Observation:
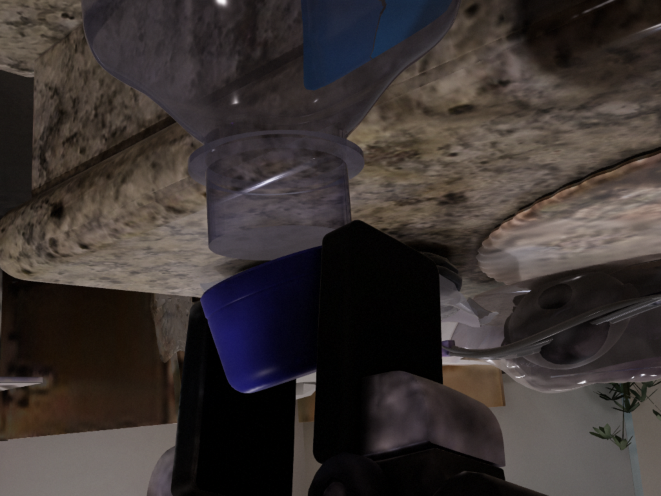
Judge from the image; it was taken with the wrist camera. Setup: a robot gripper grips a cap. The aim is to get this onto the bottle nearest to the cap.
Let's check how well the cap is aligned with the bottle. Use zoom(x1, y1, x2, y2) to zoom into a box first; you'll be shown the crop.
zoom(160, 160, 430, 430)
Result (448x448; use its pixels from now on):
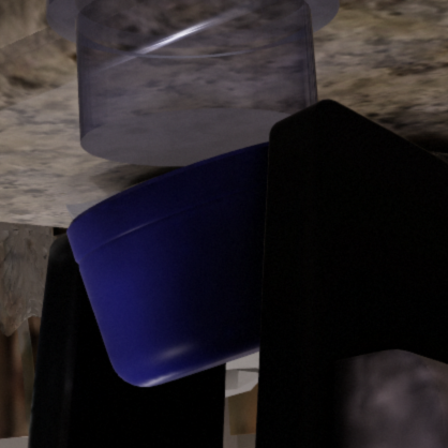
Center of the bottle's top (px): (201, 140)
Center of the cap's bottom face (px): (205, 183)
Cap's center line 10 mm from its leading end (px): (235, 272)
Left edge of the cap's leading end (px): (65, 229)
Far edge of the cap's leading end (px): (204, 204)
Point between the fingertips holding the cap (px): (243, 201)
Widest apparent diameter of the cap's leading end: 292 px
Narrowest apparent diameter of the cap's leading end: 44 px
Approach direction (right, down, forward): [-0.07, -0.97, 0.23]
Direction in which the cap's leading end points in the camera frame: [-0.33, -0.93, 0.16]
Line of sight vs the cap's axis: 81.3 degrees
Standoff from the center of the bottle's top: 4.9 mm
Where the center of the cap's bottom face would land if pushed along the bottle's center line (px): (202, 138)
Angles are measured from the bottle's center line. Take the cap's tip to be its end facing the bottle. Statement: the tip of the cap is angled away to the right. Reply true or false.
false
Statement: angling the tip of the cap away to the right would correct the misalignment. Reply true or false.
true
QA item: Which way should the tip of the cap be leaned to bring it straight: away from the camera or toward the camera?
The tip should be leaned 3.1° away from the camera.
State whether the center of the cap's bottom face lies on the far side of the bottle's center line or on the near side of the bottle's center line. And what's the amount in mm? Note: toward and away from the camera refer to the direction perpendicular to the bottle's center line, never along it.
Near side, 0.5 mm
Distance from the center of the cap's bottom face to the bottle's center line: 0.5 mm
